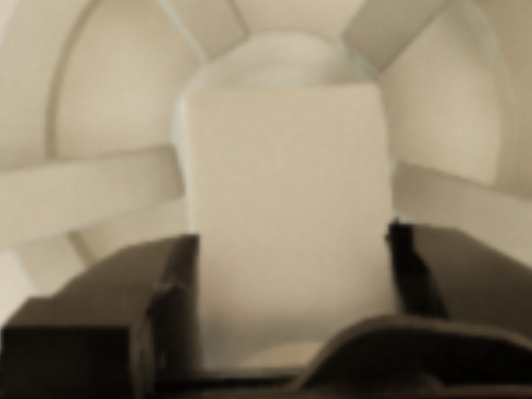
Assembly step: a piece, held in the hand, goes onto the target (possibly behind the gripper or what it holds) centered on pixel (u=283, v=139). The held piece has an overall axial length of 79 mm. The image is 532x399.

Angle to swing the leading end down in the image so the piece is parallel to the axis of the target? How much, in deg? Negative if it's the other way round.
24
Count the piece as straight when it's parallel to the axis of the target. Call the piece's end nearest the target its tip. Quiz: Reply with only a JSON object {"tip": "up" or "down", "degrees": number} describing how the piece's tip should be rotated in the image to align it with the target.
{"tip": "down", "degrees": 24}
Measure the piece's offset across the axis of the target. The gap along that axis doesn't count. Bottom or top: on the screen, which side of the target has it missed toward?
bottom
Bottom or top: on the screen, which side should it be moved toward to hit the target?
top
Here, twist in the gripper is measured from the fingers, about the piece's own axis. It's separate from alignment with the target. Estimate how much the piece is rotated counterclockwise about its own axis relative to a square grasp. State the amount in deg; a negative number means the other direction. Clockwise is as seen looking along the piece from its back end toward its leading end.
-2
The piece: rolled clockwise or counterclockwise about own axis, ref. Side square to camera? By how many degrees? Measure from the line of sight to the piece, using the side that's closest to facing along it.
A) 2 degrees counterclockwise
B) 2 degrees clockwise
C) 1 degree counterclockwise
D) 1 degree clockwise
B
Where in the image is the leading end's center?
[284, 172]
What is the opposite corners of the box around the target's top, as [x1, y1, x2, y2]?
[202, 60, 362, 218]
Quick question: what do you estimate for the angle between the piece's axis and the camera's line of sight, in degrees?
31
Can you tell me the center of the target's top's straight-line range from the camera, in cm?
20.5 cm
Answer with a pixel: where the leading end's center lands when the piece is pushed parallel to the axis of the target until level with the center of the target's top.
[277, 159]
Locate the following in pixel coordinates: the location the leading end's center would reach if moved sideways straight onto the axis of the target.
[291, 149]
